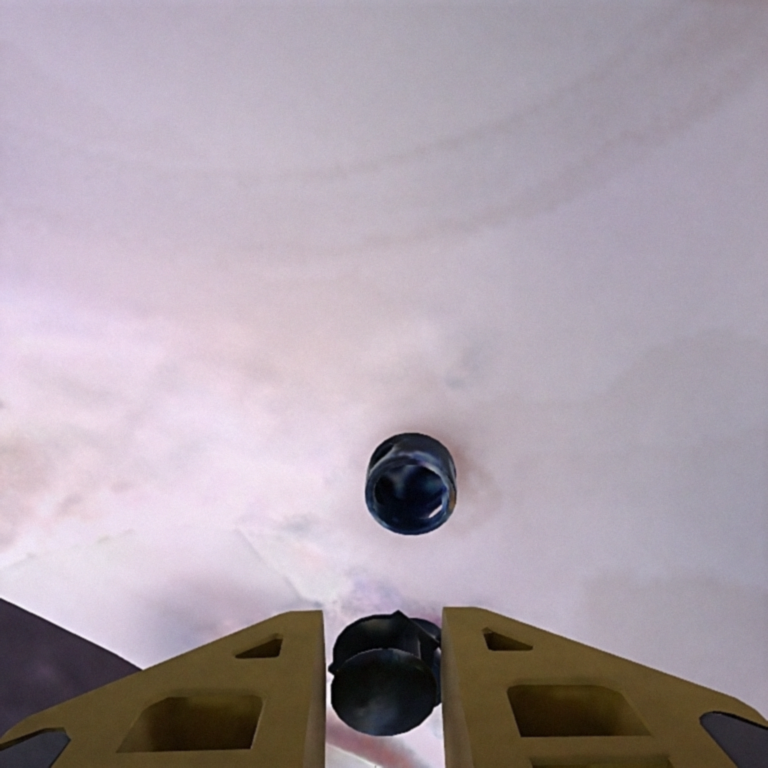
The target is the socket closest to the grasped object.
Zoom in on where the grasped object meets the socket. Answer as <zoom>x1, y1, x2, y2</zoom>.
<zoom>160, 338, 590, 768</zoom>
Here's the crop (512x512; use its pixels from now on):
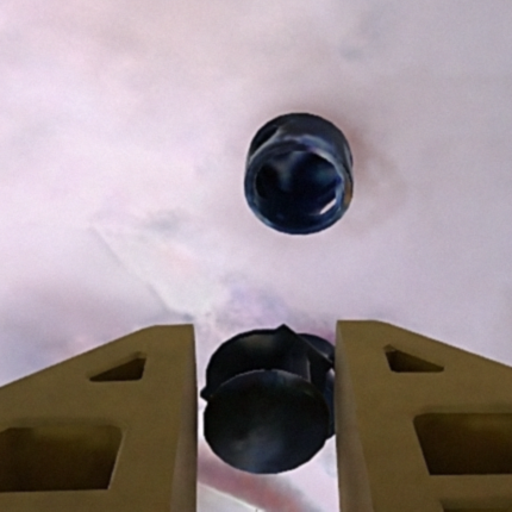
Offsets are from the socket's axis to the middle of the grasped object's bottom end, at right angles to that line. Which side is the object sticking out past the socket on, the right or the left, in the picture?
left
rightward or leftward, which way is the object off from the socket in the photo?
leftward
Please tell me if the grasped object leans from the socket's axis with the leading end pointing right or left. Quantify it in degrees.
4 degrees left
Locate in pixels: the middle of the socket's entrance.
[298, 191]
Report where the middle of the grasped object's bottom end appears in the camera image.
[265, 375]
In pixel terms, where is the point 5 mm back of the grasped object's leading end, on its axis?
[266, 410]
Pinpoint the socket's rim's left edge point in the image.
[252, 188]
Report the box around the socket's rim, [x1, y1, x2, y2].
[253, 152, 343, 229]
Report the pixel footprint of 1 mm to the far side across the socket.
5.8
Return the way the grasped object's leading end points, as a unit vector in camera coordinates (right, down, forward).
[-0.02, -0.39, 0.92]
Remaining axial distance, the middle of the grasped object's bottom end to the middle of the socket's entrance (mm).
37 mm
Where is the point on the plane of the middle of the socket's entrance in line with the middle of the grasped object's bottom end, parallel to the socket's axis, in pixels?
[280, 191]
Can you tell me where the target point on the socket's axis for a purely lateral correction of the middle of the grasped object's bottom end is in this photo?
[289, 375]
